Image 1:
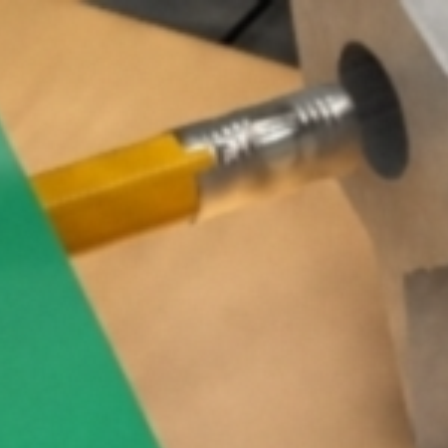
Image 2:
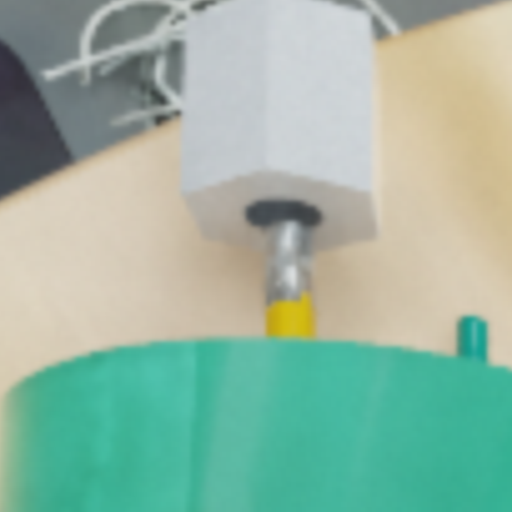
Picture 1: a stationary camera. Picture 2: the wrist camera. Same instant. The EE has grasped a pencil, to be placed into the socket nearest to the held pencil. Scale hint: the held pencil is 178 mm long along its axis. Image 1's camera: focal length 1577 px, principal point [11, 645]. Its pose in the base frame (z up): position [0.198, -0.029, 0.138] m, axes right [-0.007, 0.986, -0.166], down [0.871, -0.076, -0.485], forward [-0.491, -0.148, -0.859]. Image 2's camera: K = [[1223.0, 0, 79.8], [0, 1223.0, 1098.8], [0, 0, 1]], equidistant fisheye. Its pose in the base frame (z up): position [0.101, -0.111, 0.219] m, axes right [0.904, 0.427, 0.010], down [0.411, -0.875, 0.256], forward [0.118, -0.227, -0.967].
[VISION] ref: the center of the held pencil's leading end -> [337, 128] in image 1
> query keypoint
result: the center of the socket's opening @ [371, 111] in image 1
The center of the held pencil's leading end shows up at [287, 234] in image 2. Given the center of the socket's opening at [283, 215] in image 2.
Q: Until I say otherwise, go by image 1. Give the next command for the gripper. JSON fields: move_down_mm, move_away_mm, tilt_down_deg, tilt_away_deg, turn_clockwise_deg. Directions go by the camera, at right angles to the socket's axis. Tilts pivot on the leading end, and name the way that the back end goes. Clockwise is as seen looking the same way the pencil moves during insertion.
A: {"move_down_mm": -0.2, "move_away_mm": 0.8, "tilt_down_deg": 5, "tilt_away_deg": 7, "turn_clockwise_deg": 0}
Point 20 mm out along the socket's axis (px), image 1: [159, 202]
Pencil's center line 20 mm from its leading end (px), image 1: [125, 197]
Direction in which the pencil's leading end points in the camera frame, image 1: [0.92, -0.35, 0.19]
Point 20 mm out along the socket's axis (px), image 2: [280, 327]
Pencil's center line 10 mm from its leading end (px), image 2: [290, 285]
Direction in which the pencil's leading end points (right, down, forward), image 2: [0.02, -0.99, -0.11]
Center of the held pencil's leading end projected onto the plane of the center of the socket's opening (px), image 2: [287, 214]
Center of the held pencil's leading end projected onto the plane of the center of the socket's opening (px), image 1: [375, 112]
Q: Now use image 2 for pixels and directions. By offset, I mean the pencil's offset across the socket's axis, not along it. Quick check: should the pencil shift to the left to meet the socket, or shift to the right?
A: It should shift to the left.
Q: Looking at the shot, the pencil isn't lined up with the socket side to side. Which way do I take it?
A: Left
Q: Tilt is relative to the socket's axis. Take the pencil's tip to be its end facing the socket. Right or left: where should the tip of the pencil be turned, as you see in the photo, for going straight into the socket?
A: right
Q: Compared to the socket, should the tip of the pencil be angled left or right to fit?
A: Right.
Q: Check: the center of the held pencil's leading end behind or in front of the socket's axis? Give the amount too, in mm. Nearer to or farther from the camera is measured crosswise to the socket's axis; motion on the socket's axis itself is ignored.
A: 0 mm
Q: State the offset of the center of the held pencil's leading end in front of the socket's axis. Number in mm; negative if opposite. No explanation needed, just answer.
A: 0
